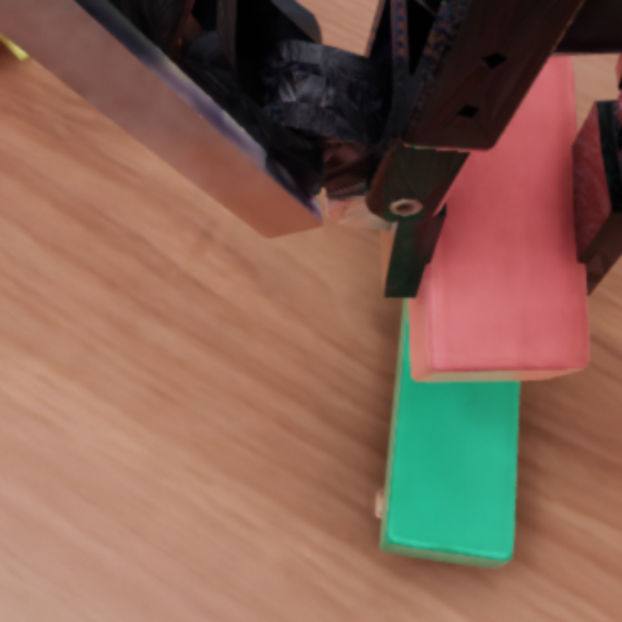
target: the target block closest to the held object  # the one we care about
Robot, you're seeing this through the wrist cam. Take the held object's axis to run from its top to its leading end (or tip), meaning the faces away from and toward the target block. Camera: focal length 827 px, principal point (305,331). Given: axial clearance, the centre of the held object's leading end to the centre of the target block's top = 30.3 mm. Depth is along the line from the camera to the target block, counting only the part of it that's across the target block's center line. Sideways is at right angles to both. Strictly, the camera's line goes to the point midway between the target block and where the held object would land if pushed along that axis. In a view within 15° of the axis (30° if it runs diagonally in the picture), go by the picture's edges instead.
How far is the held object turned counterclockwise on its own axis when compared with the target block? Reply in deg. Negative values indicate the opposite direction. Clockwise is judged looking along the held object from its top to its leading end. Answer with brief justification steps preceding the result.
Across its leading end, its midline runs from (405,243) to (539,241)
Matched to the target block, that would run from (406,234) to (539,251)
So it's rolled about 9° counterclockwise
Answer: 9

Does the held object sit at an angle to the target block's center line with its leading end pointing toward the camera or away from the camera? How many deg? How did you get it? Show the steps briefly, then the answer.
If it were straight, the held object would be seen about 33° from end-on
It's seen about 17° from end-on
Its top leans 33 - 17 = 16° toward the camera, so its leading end points away from the camera
Answer: 16° away

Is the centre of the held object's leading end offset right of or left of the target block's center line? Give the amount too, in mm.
9.0 mm left

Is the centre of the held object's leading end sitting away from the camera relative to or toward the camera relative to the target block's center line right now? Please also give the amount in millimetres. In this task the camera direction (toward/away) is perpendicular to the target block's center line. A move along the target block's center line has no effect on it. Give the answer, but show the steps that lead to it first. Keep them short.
Leading end at (472,242), target block at (462,362)
Gap along the axis ≈ 30.3 mm
Pushed straight on, it lands at (447,304)
Its miss has a component of 47.2 px away from the camera
Scale that way ≈ 3.66 px/mm
Offset = 47.2 / 3.66 = 12.9 mm
Answer: 12.9 mm away
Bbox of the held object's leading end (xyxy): [402, 107, 546, 383]
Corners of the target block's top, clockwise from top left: (418,197), (527,211), (516,562), (384,543)
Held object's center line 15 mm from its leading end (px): (486,224)
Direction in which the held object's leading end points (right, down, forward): [0.02, 0.13, 0.99]
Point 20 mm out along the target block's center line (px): (480,328)
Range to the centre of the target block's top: 20.3 cm
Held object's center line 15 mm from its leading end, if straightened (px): (488,204)
